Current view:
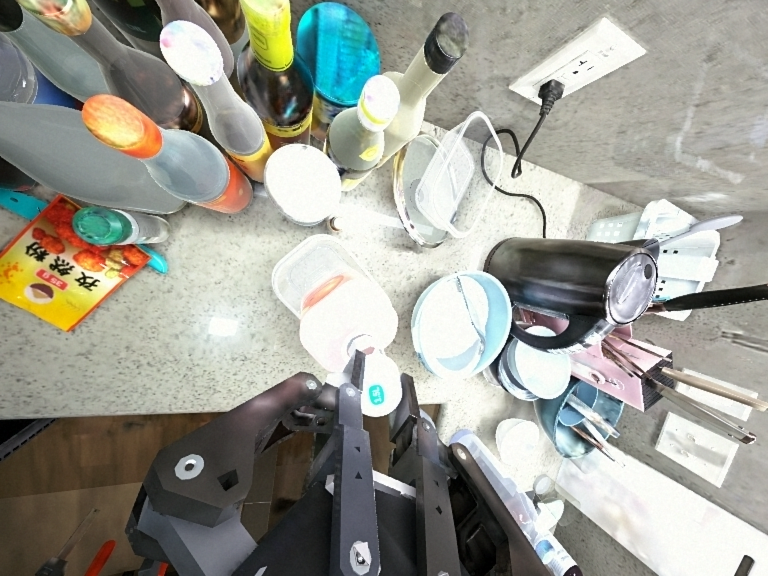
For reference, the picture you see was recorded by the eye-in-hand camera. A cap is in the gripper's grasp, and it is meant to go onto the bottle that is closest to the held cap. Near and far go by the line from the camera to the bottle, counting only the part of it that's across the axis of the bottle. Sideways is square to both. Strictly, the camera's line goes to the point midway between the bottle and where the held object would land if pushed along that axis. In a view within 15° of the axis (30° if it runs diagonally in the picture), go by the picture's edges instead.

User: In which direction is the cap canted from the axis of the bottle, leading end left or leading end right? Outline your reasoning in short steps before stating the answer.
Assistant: Leading end at (375, 375)
20 mm back along its center line: (376, 393)
If it were straight, that would be at (384, 393)
The difference has a component of 7.1 px left
At about 1.75 px/mm, that's 7.1 / 1.75 = 4.1 mm
Its tail end leans asin(4.1 / 20) = 12° that way, so its leading end points right
Answer: right
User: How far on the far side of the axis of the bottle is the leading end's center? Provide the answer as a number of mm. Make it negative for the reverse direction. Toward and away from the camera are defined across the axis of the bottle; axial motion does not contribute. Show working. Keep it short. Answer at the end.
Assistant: Leading end at (375, 375), bottle at (370, 360)
Gap along the axis ≈ 15.5 mm
Pushed straight on, it lands at (369, 364)
Its miss has a component of 2.6 px to the far side
Scale that way ≈ 1.2 px/mm
Offset = 2.6 / 1.2 = 2.2 mm
Answer: 2.2
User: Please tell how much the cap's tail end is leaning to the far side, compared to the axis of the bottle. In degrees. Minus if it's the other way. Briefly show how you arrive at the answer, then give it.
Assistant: Leading end at (375, 375)
20 mm back along its center line: (376, 393)
If it were straight, that would be at (384, 393)
The difference has a component of 3.7 px to the near side
At about 1.41 px/mm, that's 3.7 / 1.41 = 2.6 mm
Its tail end leans asin(2.6 / 20) = 7° that way, so its leading end points to the far side
Answer: -7
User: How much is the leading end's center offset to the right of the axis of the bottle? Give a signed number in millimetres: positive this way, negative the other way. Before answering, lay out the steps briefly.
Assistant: Leading end at (375, 375), bottle at (370, 360)
Gap along the axis ≈ 15.5 mm
Pushed straight on, it lands at (369, 364)
Its miss has a component of 2.3 px left
Scale that way ≈ 1.41 px/mm
Offset = 2.3 / 1.41 = 1.6 mm
Answer: -1.6
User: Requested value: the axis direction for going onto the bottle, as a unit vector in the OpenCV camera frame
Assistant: [-0.31, -0.20, 0.93]
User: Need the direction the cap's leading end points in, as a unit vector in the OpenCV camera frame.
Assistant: [-0.07, -0.17, 0.98]
